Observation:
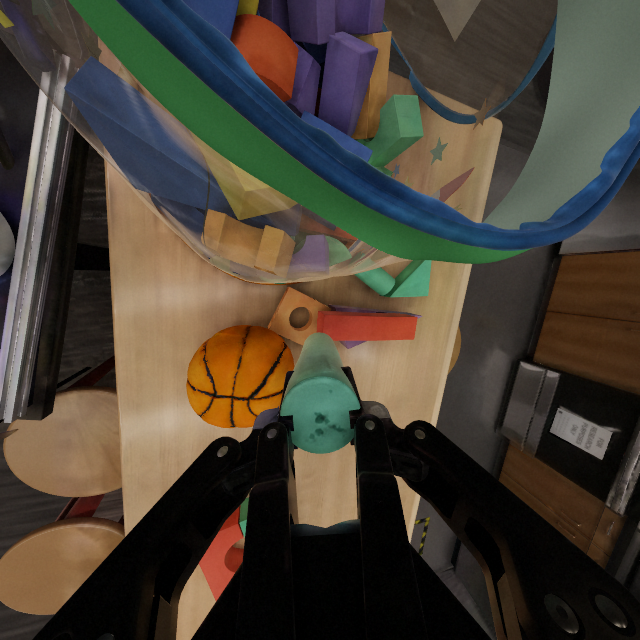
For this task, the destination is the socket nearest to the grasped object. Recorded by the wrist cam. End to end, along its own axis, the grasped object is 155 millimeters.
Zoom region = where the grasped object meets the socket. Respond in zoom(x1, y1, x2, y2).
zoom(260, 260, 430, 430)
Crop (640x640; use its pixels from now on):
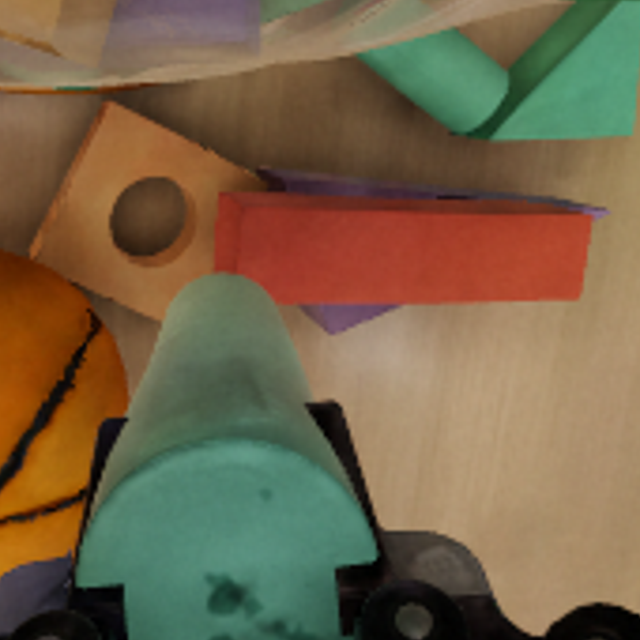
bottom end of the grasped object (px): (223, 331)
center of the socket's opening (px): (155, 222)
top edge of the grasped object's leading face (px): (223, 272)
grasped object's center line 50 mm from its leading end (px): (223, 370)
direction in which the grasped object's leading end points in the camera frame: [0.00, -0.07, 1.00]
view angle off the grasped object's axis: 11°

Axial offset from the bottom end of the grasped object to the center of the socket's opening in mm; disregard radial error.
Unclear at this size: probably 90 to 126 mm. A closer look would settle it.
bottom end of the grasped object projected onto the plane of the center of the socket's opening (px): (164, 260)
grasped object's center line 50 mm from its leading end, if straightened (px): (274, 392)

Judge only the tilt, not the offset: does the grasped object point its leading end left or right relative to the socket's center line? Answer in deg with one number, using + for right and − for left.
15

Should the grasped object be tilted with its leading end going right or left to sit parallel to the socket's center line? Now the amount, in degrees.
left, 15°

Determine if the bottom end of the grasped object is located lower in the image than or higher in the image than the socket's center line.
lower

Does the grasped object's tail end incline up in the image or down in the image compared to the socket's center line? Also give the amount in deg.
up, 7°

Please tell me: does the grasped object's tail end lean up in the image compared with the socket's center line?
yes
